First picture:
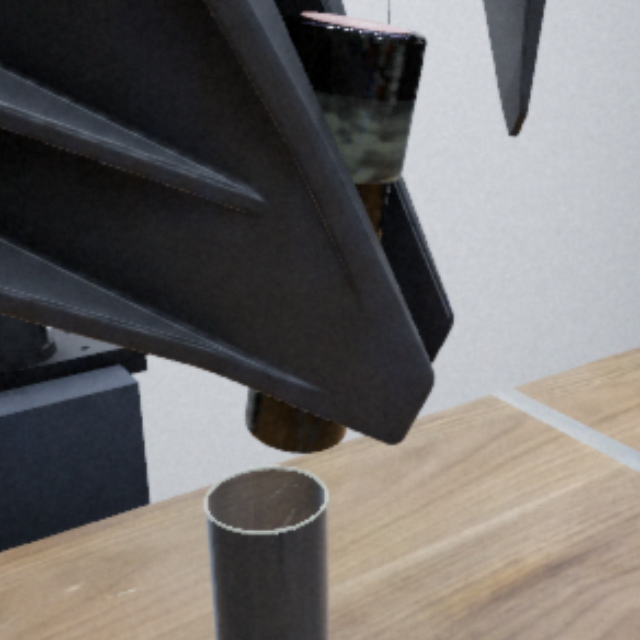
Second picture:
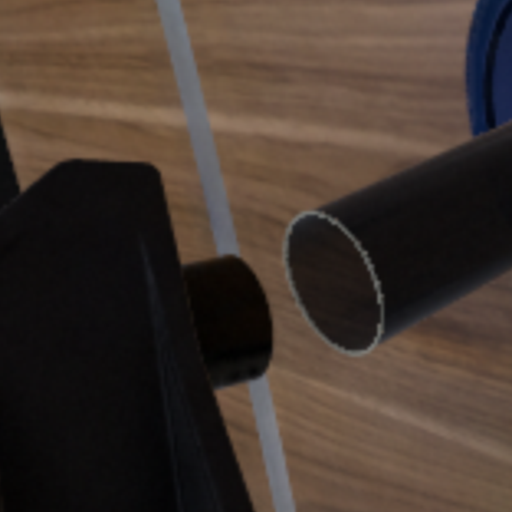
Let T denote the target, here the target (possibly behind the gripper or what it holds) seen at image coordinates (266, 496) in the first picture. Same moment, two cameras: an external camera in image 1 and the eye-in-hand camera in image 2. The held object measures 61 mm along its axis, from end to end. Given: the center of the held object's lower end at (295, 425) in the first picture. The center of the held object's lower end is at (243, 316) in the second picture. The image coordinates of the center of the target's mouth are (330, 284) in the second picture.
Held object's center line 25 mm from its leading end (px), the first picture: (317, 277)
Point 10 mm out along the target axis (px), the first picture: (263, 438)
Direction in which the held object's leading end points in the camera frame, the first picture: [-0.16, 0.91, 0.38]
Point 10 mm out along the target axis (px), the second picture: (266, 315)
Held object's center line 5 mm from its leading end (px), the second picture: (207, 325)
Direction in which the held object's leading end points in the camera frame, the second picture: [0.93, -0.18, 0.31]
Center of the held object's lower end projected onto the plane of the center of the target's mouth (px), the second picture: (302, 288)
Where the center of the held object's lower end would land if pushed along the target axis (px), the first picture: (297, 479)

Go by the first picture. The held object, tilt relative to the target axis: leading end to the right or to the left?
Left

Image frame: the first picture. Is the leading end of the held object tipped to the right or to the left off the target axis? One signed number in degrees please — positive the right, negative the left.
-9

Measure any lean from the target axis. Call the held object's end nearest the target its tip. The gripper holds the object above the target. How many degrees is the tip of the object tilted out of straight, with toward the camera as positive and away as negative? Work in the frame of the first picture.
-6°

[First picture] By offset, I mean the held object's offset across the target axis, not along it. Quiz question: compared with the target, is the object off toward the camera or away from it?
Away from it

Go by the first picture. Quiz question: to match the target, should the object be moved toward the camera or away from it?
Toward it
